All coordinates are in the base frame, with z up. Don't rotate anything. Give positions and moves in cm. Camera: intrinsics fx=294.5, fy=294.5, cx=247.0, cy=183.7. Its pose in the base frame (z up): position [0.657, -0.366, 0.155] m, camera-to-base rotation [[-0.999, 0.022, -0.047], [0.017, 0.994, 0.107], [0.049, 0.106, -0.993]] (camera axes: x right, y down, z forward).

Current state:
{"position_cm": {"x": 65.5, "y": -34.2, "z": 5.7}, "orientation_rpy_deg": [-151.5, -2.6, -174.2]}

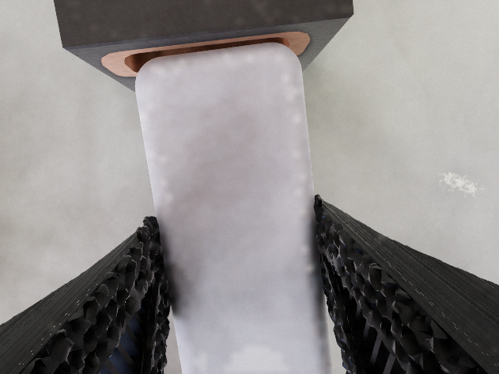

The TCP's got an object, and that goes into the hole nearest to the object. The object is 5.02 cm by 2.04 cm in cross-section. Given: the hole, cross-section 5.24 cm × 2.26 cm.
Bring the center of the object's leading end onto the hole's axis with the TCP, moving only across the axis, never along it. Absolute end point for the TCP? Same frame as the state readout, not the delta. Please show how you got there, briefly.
Now at {"x": 65.5, "y": -34.2, "z": 5.7}
Move by {"x": 0.2, "y": 0.0, "z": -0.7}
x: 65.5 + 0.2 = 65.7
y: -34.2 + 0.0 = -34.2
z: 5.7 - 0.7 = 5.0
=> {"x": 65.7, "y": -34.2, "z": 5.0}
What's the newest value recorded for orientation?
[-151.5, -2.6, -174.2]
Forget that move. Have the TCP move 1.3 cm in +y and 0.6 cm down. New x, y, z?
{"x": 65.5, "y": -32.9, "z": 5.1}
